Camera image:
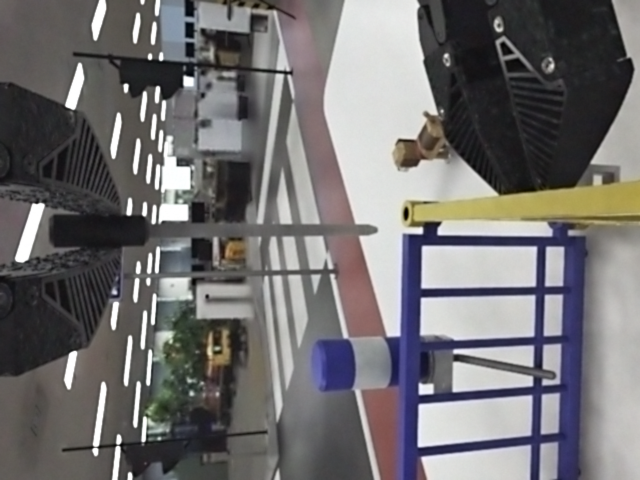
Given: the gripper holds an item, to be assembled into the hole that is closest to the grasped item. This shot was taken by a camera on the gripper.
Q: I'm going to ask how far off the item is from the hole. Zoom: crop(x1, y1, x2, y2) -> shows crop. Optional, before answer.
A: crop(300, 180, 430, 310)
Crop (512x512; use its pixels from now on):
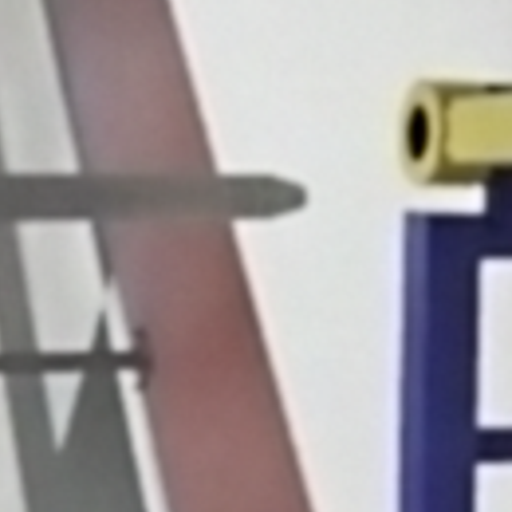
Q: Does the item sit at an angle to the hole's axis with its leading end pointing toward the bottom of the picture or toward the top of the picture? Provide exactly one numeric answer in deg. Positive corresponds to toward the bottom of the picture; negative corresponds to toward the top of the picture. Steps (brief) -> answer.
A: Leading end at (301, 196)
30 mm back along its center line: (92, 197)
If it were straight, that would be at (74, 193)
The difference has a component of 2.7 px toward the bottom of the picture
At about 8.13 px/mm, that's 2.7 / 8.13 = 0.3 mm
Its rear end leans asin(0.3 / 30) = 1° that way, so its leading end points toward the top of the picture
Answer: -1
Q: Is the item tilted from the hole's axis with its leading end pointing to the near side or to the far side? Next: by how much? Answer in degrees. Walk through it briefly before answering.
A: If it were straight, the item would be seen about 69° from end-on
It's seen about 57° from end-on
Its rear end leans 69 - 57 = 12° to the near side, so its leading end points to the far side
Answer: 12° to the far side
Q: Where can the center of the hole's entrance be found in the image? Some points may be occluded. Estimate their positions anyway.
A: (417, 133)
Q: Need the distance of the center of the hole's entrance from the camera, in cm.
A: 25.7 cm
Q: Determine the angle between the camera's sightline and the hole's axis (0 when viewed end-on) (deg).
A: 66
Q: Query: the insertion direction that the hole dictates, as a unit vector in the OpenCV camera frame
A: [0.97, 0.01, 0.25]
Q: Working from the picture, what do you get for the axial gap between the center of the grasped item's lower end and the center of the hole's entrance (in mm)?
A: 15.9
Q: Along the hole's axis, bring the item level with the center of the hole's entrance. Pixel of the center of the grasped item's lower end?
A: (416, 198)
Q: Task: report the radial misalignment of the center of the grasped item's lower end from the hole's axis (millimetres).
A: 8.5
